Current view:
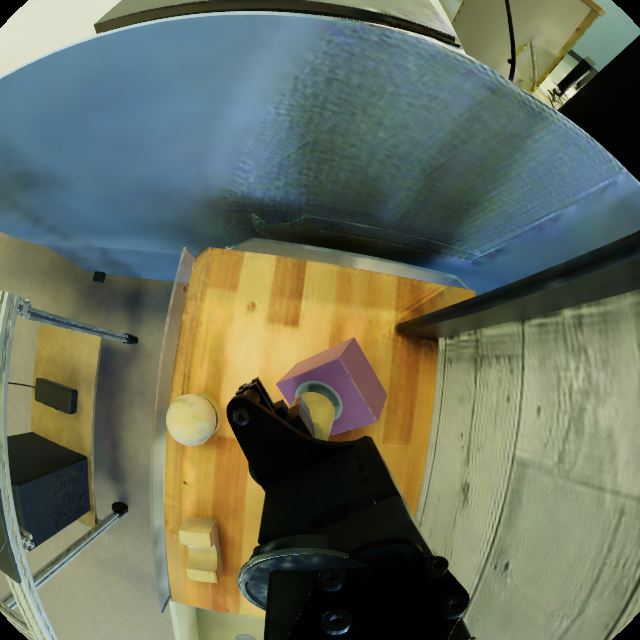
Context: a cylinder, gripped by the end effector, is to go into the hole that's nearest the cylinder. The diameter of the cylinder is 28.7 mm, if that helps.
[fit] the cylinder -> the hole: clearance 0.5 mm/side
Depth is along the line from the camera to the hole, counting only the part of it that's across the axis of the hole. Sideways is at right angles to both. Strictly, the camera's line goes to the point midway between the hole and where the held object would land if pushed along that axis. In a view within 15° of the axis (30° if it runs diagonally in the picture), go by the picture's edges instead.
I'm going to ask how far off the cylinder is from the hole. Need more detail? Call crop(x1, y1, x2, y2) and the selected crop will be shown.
crop(260, 360, 360, 460)
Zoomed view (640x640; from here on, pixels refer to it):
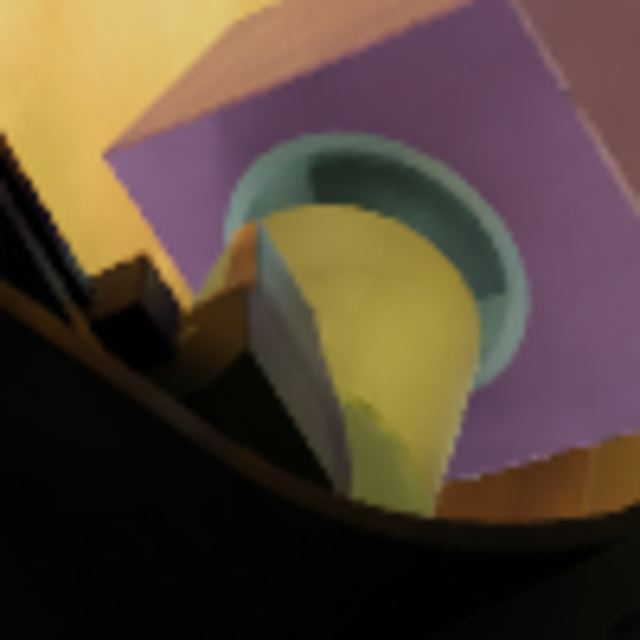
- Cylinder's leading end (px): (341, 327)
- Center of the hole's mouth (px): (372, 273)
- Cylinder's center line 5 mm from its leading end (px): (330, 353)
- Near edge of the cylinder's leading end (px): (408, 227)
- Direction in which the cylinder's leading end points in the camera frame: [0.20, -0.25, 0.95]
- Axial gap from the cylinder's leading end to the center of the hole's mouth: 7 mm
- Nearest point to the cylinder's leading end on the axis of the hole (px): (346, 310)
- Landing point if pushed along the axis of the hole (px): (367, 289)
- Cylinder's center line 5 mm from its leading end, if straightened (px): (322, 355)

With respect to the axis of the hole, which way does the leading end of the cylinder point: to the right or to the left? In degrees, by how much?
Left, 7°

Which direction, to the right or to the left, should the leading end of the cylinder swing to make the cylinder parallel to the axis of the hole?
Right

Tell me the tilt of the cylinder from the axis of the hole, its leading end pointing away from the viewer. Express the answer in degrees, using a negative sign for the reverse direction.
9

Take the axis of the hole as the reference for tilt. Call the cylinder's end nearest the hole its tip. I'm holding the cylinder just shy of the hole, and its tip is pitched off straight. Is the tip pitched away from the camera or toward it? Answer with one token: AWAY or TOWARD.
AWAY

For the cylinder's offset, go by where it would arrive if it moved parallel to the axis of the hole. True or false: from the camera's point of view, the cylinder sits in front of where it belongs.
False

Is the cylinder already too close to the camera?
No
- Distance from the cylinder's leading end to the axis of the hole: 2 mm
